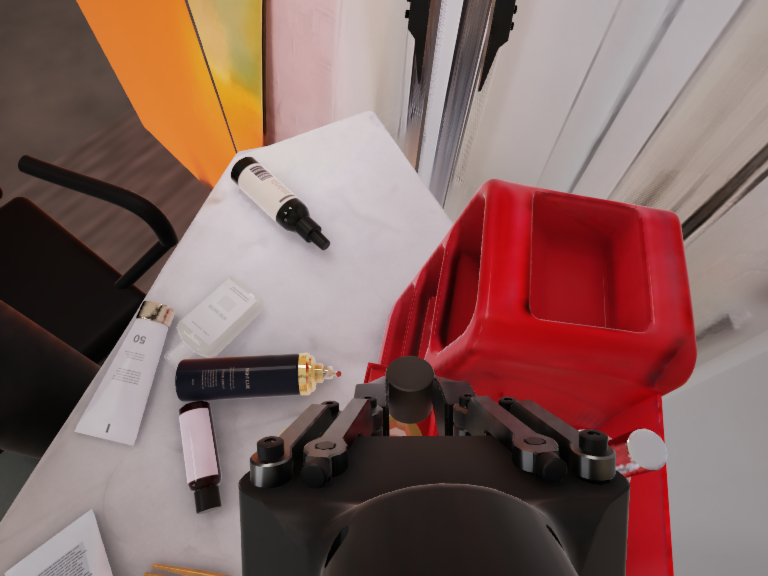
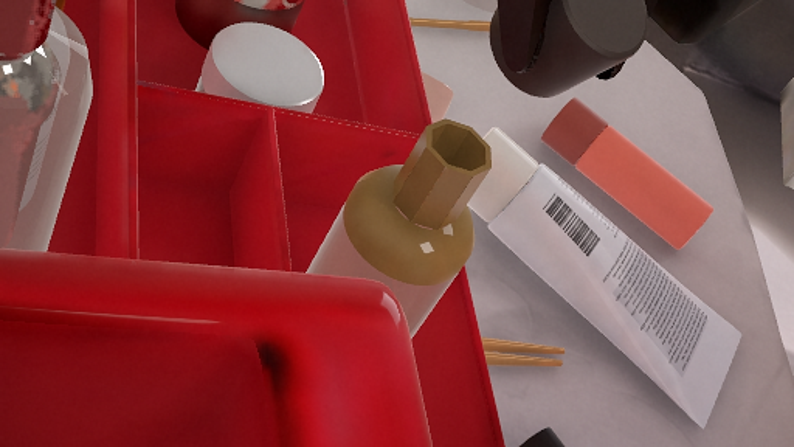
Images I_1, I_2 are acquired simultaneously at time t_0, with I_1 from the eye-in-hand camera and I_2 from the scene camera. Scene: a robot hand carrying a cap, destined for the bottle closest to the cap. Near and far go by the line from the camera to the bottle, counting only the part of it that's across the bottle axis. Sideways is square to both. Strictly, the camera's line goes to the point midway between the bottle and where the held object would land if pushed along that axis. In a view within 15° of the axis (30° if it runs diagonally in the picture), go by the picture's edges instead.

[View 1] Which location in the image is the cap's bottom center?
[409, 405]
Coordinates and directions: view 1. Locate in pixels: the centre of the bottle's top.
[397, 433]
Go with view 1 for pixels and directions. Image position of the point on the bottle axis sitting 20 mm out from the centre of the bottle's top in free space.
[399, 425]
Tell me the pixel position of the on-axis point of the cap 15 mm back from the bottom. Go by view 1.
[409, 384]
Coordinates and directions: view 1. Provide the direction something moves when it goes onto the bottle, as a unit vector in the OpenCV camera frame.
[-0.03, 0.46, 0.89]
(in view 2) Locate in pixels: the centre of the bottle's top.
[459, 146]
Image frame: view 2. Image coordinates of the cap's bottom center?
[530, 48]
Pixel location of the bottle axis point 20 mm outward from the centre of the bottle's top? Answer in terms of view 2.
[497, 85]
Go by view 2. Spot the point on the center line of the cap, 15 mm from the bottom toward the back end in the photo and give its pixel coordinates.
[578, 19]
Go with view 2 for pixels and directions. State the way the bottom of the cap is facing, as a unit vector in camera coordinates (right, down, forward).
[-0.52, 0.24, 0.82]
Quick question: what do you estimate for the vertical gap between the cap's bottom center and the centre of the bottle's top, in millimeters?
37
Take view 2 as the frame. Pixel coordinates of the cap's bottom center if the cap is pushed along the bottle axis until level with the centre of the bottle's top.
[455, 166]
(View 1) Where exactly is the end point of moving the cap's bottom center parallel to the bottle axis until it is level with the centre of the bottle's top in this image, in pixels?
[403, 422]
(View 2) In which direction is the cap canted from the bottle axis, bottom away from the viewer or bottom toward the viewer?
Away
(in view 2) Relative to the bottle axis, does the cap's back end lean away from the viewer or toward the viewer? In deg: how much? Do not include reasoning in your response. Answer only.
16 degrees toward
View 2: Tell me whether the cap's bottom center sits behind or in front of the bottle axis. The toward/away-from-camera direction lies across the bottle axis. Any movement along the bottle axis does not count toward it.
In front
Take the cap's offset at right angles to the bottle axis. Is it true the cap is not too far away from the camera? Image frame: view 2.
Yes
